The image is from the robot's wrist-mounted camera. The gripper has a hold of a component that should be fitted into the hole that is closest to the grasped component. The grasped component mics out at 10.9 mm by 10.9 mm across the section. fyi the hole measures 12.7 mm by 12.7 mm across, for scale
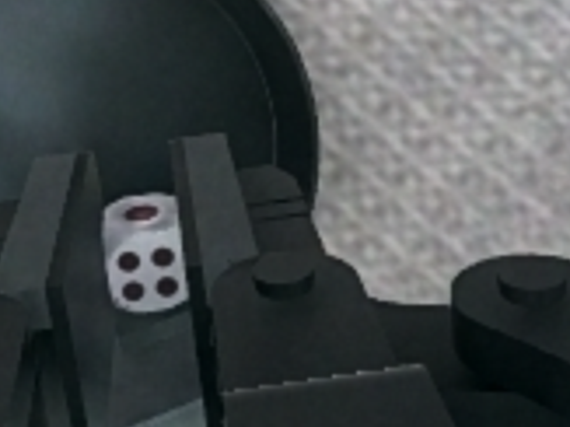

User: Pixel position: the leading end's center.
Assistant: (152, 289)
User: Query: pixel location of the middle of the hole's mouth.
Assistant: (159, 308)
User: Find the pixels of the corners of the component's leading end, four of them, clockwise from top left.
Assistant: (111, 272), (192, 261), (198, 307), (109, 319)
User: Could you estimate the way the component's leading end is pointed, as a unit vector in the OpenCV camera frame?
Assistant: [0.11, 0.93, 0.35]
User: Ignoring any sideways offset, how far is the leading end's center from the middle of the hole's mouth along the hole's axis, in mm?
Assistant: 3.0 mm
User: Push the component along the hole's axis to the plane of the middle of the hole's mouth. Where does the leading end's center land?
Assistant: (158, 307)
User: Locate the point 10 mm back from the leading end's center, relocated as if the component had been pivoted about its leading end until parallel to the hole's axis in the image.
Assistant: (132, 223)
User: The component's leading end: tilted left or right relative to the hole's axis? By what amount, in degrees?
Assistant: Left, 7 degrees
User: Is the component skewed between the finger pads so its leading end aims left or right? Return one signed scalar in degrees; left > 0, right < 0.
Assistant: 0
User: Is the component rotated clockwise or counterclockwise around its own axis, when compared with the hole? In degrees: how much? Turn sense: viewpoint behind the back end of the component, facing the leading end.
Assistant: Clockwise, 13 degrees
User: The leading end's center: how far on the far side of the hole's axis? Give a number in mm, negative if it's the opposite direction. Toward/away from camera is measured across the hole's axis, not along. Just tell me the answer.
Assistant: 0.2
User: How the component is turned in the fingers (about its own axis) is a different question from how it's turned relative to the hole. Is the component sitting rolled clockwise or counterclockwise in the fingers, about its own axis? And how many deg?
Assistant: 0 degrees
